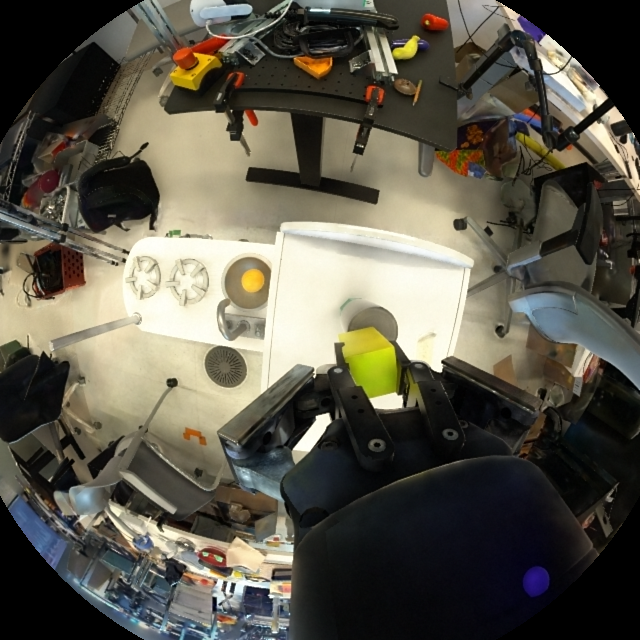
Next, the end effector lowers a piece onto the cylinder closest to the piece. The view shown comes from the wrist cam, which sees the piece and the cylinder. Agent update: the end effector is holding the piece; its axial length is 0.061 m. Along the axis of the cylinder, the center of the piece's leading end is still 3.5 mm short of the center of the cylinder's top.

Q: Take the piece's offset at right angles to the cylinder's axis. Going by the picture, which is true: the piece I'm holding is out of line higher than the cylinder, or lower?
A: lower
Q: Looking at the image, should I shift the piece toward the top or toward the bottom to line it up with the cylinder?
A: Shift it toward the top of the image.
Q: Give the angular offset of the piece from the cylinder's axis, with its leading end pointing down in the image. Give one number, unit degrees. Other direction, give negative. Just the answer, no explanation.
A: 2
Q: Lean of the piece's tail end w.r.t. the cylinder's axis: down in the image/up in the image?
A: Up
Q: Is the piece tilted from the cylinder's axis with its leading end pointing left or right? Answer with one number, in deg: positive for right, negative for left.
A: 1
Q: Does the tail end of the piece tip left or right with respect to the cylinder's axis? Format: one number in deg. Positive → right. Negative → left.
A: -1
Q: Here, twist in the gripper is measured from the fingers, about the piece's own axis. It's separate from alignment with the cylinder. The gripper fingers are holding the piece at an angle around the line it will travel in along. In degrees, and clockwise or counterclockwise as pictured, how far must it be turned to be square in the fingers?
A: 11 degrees, clockwise
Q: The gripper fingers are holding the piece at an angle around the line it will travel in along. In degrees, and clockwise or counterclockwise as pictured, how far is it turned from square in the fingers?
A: 11 degrees, counterclockwise
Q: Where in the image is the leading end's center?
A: x=358, y=347
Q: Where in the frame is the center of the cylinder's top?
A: x=373, y=333
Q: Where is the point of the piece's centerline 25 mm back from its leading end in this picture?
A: x=363, y=357
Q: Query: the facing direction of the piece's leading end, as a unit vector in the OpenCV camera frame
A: [0.00, -0.16, 0.99]
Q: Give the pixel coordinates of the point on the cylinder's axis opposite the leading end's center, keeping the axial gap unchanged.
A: x=374, y=334
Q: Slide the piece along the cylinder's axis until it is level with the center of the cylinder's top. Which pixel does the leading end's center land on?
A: x=357, y=346
